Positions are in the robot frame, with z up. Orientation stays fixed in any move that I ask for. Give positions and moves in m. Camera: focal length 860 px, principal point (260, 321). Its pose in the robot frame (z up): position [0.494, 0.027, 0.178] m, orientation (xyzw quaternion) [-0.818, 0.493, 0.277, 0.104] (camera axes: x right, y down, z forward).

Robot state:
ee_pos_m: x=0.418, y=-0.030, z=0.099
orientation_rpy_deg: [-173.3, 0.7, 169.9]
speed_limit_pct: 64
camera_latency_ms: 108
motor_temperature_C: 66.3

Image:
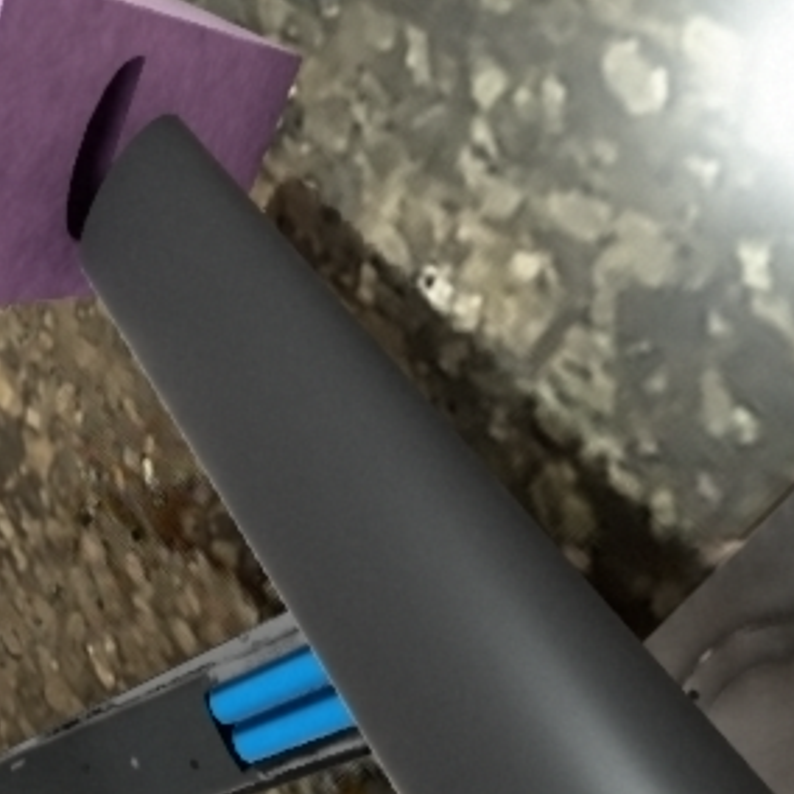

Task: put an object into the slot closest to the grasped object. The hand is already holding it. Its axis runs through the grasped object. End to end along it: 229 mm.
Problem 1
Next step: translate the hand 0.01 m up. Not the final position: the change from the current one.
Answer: x=0.000, y=0.000, z=0.010
